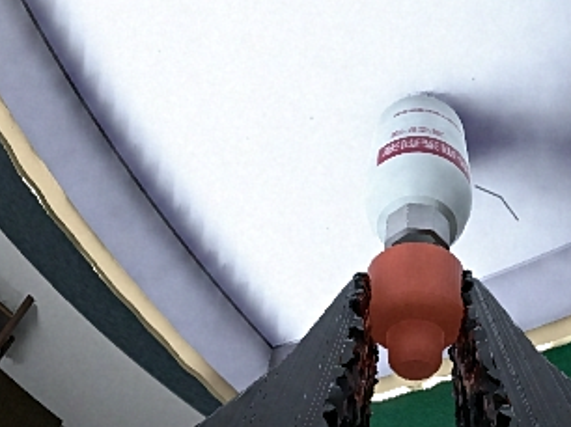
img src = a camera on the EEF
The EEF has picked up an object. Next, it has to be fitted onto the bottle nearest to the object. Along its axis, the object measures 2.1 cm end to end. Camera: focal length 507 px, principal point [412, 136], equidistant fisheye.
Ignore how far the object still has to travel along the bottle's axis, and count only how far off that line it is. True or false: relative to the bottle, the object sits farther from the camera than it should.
False

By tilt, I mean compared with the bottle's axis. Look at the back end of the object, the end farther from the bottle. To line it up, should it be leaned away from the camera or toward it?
Toward it
